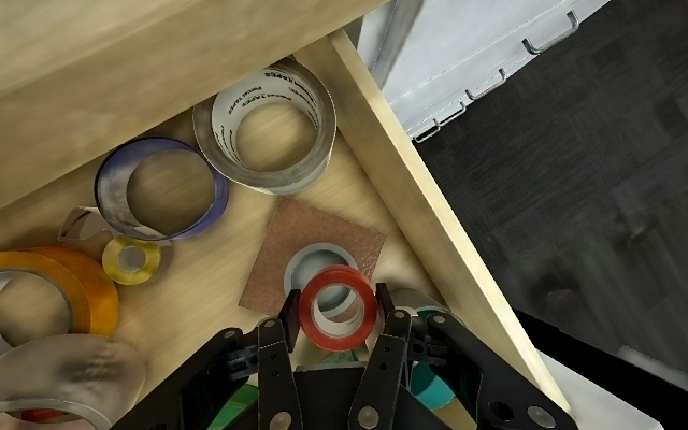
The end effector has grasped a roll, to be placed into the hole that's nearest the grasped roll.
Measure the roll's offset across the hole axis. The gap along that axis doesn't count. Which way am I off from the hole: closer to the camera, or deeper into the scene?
Deeper into the scene.
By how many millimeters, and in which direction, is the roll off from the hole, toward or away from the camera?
8.4 mm away from the camera
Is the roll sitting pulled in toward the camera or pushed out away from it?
Pushed out away from the camera, 8.4 mm.
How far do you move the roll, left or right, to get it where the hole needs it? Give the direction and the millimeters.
10.7 mm left
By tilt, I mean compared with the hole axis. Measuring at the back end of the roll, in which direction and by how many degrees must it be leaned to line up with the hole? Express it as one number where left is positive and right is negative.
-7°
